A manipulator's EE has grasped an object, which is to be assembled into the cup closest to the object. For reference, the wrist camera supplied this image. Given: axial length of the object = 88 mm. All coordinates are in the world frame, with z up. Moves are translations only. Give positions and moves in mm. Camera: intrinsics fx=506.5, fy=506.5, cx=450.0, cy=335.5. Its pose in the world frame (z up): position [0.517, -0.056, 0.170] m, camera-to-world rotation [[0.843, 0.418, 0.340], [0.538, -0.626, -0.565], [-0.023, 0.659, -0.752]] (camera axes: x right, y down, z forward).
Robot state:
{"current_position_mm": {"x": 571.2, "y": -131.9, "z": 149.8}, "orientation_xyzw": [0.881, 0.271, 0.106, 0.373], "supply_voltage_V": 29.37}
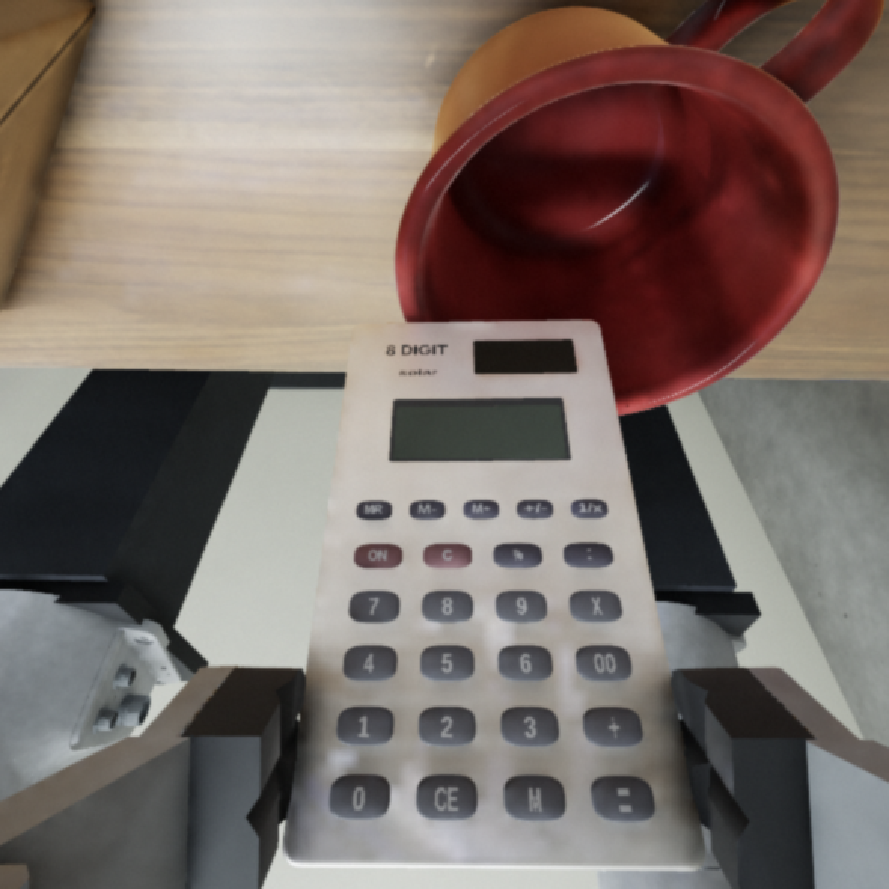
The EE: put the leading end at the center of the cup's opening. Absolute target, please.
{"x": 588.1, "y": -108.0, "z": 149.2}
